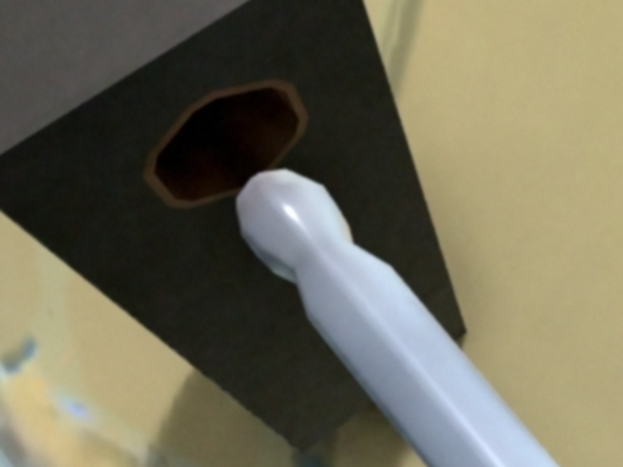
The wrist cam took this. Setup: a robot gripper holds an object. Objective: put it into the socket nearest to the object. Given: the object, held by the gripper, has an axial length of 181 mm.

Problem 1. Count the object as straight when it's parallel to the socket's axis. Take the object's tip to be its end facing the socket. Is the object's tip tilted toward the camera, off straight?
No.
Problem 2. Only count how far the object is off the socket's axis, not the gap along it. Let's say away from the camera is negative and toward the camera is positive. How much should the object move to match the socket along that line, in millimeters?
-4 mm
